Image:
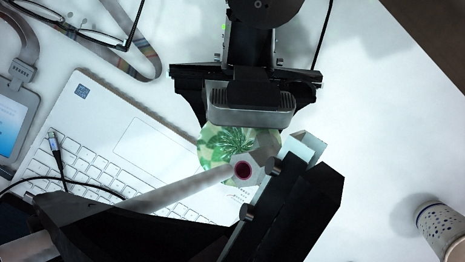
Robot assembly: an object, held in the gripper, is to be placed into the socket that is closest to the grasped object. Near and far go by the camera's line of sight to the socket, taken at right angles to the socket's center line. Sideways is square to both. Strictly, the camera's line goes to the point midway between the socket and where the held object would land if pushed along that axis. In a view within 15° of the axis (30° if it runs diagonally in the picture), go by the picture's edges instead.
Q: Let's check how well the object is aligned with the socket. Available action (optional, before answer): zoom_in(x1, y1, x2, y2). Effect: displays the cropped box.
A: zoom_in(180, 110, 280, 210)
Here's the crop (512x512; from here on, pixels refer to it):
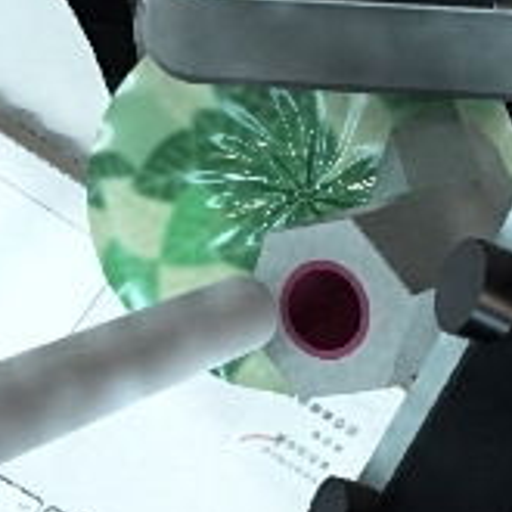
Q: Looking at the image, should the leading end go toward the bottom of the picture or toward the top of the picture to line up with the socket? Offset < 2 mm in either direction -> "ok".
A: Down
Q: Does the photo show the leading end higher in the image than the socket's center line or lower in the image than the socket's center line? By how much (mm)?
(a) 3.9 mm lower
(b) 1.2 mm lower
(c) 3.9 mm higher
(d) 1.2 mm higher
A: c
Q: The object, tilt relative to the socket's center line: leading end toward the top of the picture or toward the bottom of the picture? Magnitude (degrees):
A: 1 degree up
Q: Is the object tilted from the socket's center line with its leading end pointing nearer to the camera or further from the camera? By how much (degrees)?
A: 1 degree nearer
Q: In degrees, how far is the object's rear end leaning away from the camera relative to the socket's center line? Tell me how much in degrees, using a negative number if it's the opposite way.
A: 1
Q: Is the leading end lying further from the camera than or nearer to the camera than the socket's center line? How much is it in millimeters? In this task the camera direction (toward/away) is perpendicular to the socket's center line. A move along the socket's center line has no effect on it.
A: 2.9 mm further
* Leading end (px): (243, 312)
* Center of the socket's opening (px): (324, 309)
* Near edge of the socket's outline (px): (358, 297)
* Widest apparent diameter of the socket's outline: 84 px
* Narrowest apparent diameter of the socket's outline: 72 px
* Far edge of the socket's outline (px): (290, 322)
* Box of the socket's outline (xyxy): [288, 269, 361, 350]
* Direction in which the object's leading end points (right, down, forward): [0.49, -0.09, 0.87]
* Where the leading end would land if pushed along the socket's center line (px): (300, 291)
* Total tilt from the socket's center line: 1 degree
